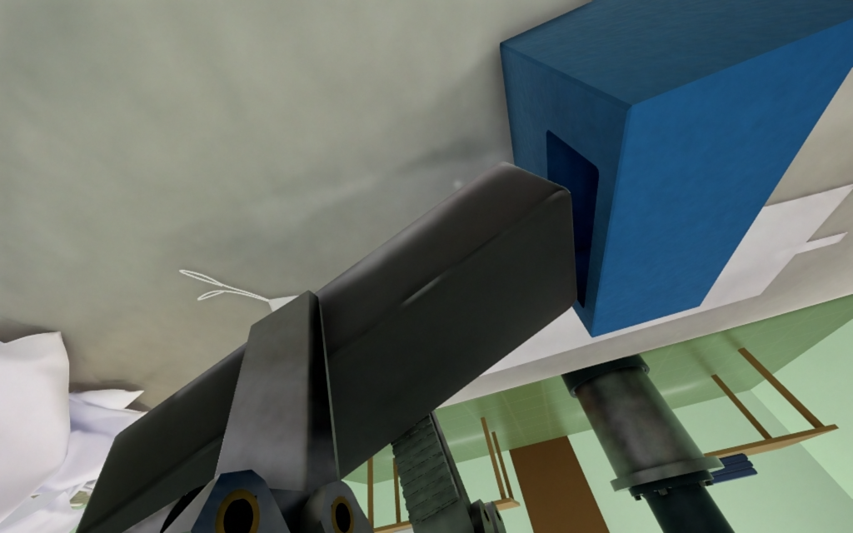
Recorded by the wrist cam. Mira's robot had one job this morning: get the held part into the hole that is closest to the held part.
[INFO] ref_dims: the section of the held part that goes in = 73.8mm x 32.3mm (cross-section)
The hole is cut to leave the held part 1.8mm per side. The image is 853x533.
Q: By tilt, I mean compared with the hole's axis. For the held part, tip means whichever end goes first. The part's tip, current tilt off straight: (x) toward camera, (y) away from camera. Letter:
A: y

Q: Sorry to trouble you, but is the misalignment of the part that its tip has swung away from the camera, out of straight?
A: Yes

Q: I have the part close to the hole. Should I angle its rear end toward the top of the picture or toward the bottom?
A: Top

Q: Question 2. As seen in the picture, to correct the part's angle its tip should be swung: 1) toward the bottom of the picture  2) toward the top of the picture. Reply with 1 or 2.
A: 1
